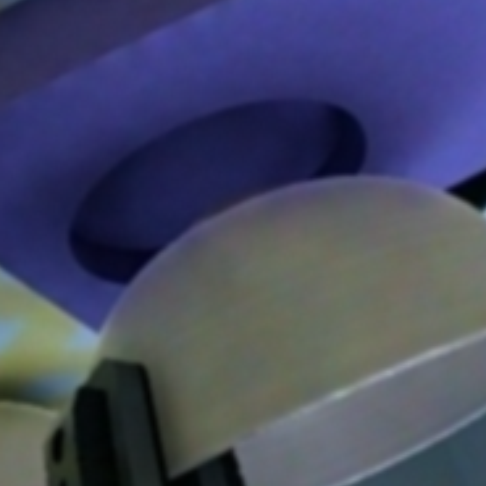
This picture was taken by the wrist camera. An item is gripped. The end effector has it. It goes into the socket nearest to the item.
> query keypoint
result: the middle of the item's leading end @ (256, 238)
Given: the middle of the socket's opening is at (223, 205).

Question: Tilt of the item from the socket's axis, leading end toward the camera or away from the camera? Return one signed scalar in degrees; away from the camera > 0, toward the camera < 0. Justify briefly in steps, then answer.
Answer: If it were straight, the item would be seen about 65° from end-on
It's seen about 64° from end-on
Its back end leans 65 - 64 = 1° toward the camera, so its leading end points away from the camera
So: 1

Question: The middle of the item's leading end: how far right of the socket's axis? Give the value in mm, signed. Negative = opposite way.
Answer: 4.3

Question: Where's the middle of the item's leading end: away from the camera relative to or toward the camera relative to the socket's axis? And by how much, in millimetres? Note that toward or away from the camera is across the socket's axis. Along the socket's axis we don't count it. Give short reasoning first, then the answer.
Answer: Leading end at (256, 238), socket at (223, 205)
Gap along the axis ≈ 14.8 mm
Pushed straight in, it lands at (235, 191)
Its miss has a component of 7.5 px toward the camera
Scale that way ≈ 1.78 px/mm
Offset = 7.5 / 1.78 = 4.2 mm
So: Toward, 4.2 mm

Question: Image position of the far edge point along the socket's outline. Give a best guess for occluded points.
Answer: (249, 261)

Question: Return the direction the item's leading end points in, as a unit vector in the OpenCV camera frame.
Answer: [-0.37, -0.74, 0.56]

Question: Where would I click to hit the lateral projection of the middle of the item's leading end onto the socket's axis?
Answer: (243, 251)

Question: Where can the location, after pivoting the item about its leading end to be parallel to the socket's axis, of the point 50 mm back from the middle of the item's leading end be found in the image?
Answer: (337, 417)
